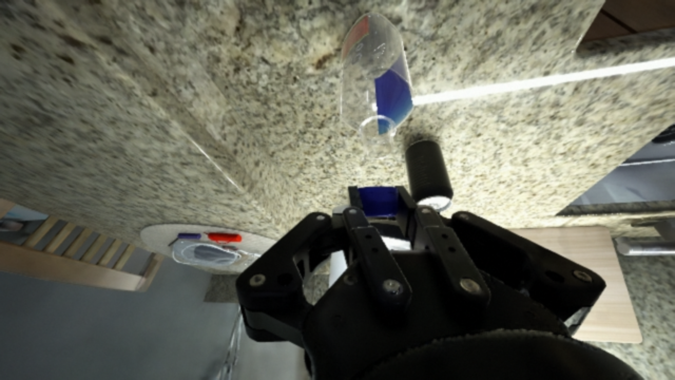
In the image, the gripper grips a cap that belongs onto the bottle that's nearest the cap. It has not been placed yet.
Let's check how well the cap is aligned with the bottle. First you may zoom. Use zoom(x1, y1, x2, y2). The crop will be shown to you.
zoom(310, 110, 440, 240)
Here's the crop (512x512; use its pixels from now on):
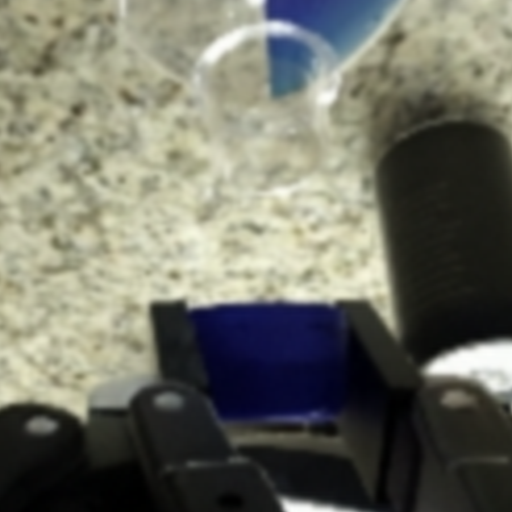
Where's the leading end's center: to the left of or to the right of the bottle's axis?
left
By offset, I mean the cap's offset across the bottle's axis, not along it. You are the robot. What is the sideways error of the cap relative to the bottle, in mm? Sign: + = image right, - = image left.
-3 mm
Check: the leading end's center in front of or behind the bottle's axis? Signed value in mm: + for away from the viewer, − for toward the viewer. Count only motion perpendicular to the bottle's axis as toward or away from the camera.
2
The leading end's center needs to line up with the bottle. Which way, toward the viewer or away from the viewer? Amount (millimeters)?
2 mm toward
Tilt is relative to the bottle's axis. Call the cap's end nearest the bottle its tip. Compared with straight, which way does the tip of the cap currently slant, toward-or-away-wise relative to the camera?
Toward the camera
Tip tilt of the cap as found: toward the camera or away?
As found, the tip is tilted 26° toward the camera.
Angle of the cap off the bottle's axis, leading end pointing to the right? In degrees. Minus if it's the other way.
2
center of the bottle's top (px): [269, 155]
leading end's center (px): [261, 312]
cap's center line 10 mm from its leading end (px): [263, 366]
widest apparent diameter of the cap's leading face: 164 px
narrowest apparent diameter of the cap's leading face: 20 px
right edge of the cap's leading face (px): [345, 310]
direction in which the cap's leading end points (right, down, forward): [0.00, -0.99, 0.12]
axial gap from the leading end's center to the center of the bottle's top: 38 mm
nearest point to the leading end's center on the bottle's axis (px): [280, 306]
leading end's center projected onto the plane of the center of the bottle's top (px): [253, 162]
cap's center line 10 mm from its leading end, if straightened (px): [264, 359]
